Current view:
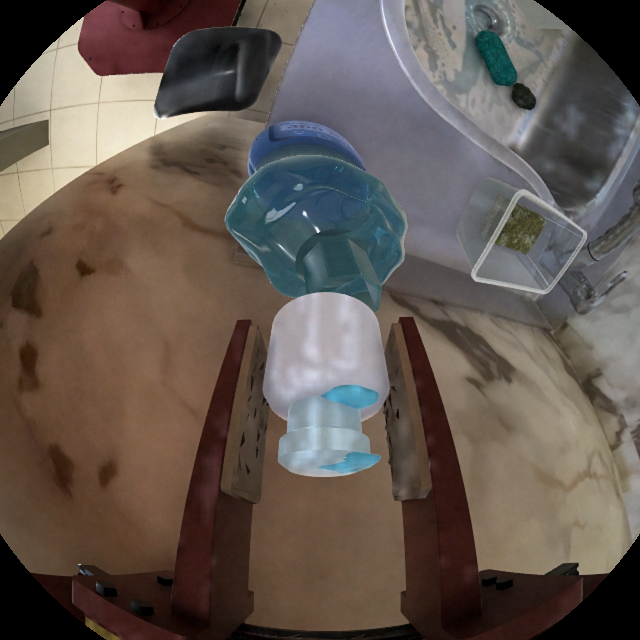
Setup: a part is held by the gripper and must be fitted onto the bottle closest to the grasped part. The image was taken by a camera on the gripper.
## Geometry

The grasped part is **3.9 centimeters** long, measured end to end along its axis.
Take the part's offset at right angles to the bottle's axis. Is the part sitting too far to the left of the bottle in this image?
Yes
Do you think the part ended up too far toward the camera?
Yes
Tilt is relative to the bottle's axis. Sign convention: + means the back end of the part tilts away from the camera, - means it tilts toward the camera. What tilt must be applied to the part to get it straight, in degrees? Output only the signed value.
+6
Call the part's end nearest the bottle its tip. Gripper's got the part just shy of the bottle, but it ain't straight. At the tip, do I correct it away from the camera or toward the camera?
Toward
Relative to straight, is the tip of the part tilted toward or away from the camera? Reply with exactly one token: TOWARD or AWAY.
AWAY
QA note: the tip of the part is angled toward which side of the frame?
Right
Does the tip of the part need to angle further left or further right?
Further left
